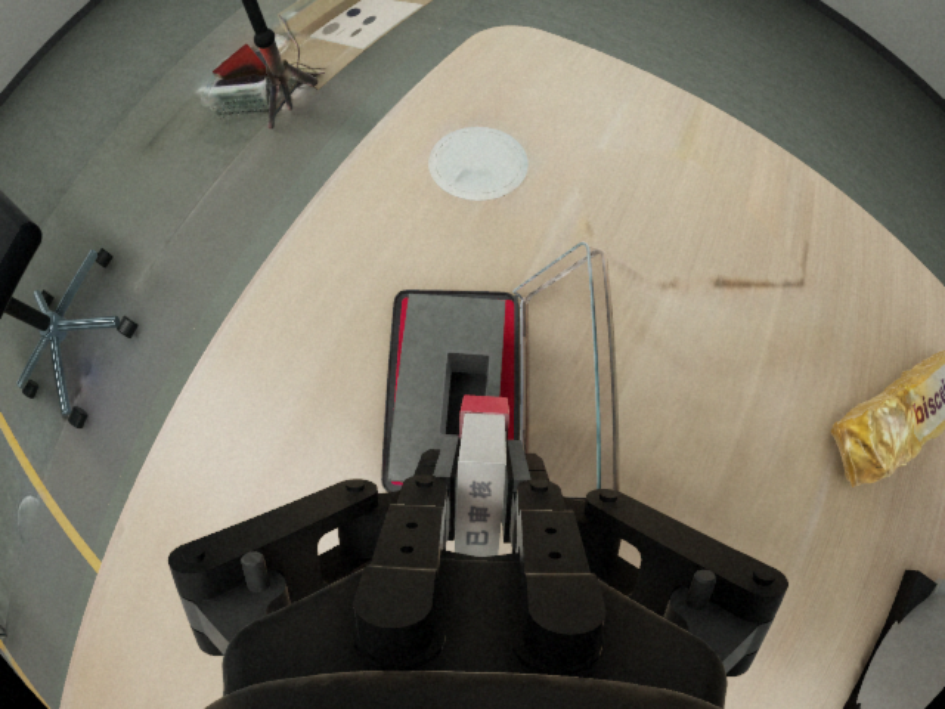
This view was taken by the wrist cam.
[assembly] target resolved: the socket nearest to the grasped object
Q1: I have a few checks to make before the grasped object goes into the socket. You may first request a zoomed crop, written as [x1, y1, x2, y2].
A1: [300, 250, 650, 600]
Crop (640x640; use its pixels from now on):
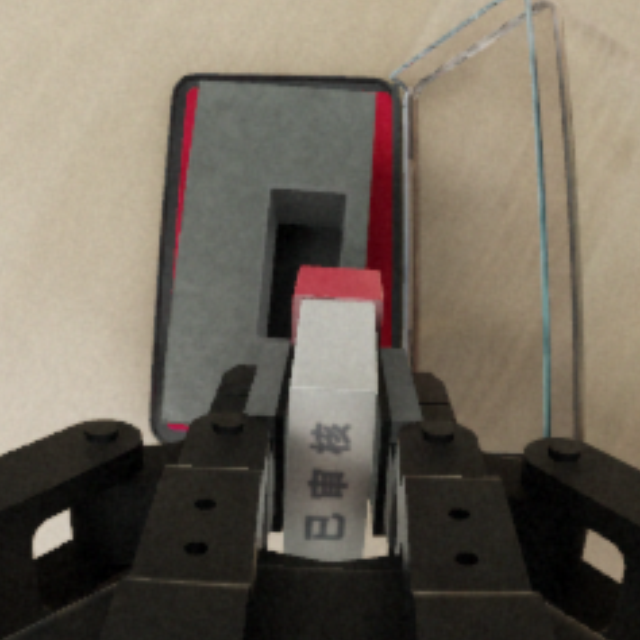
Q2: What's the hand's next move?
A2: Swing the grasped object's rear end 2 deg right and 26 deg up in the image, pivoting on its leading end. Move the grasped object 8 mm left and 21 mm up in the image. Then slide it straight in.
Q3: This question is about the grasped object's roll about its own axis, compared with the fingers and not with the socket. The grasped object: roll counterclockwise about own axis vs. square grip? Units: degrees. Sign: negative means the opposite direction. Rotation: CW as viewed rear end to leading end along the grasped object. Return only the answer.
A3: -1
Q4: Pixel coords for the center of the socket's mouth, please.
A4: (302, 263)
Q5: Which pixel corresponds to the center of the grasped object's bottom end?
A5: (335, 343)
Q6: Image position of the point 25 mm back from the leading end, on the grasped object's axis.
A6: (333, 386)
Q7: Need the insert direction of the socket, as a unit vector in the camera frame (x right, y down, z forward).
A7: [0.00, 0.27, 0.96]
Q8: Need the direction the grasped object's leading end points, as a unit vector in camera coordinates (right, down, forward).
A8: [0.04, -0.18, 0.98]
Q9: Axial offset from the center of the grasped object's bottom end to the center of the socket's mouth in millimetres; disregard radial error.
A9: Can't tell exactly from nearly end-on: roughly 0 to 20 mm. A side view would settle it.
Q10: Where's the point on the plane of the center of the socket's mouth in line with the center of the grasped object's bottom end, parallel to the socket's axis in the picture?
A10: (334, 347)
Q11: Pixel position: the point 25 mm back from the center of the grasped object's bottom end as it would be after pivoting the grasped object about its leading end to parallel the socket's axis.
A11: (338, 332)
